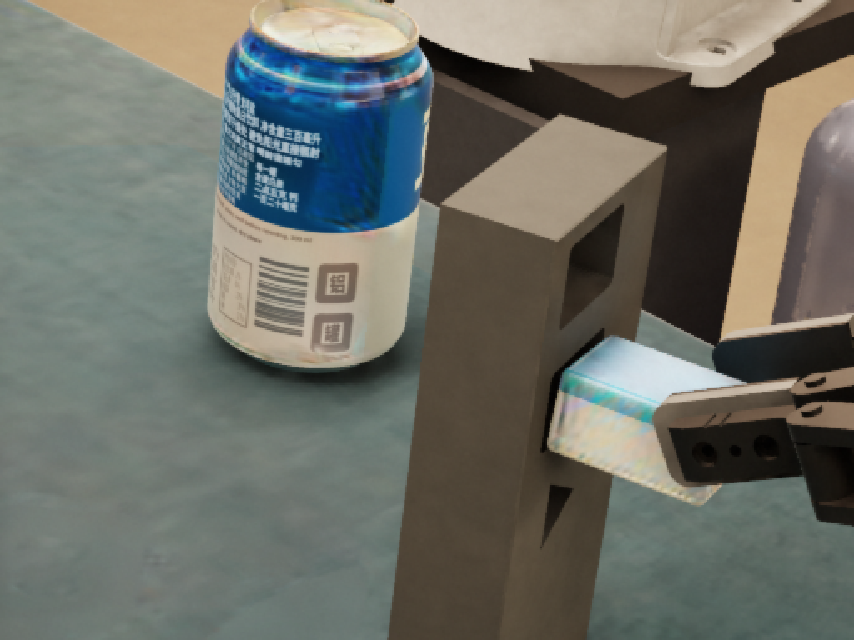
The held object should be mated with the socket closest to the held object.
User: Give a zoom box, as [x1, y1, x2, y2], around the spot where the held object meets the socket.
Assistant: [440, 230, 690, 480]
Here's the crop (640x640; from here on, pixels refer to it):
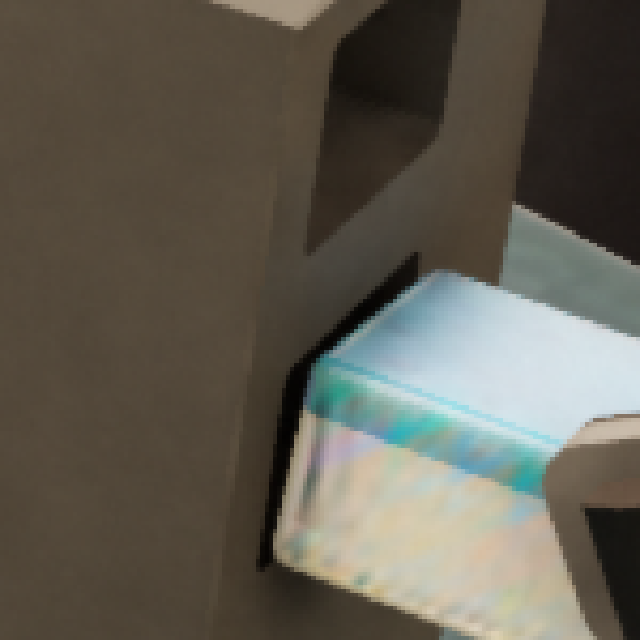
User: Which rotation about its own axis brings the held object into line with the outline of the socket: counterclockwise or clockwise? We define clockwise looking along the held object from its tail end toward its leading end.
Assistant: Counterclockwise
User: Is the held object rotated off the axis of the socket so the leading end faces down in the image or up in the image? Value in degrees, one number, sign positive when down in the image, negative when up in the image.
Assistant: -1
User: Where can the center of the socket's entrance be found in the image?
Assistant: (339, 409)
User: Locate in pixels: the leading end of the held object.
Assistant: (349, 409)
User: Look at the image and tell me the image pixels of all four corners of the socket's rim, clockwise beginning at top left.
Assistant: (285, 372), (422, 244), (390, 444), (255, 578)
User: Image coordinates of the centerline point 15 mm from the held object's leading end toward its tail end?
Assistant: (488, 461)
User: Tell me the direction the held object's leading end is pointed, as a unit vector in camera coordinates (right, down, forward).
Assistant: [-0.88, -0.32, 0.35]
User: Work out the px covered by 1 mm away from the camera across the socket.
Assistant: 3.1
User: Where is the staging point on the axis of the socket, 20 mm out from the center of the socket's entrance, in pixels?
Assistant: (526, 473)
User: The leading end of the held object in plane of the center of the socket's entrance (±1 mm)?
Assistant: Yes
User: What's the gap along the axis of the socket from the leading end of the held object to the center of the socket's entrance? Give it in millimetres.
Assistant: 1 mm
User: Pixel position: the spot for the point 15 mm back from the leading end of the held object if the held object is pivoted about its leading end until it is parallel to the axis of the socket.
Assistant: (488, 457)
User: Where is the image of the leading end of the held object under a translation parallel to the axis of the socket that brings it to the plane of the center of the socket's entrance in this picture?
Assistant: (340, 406)
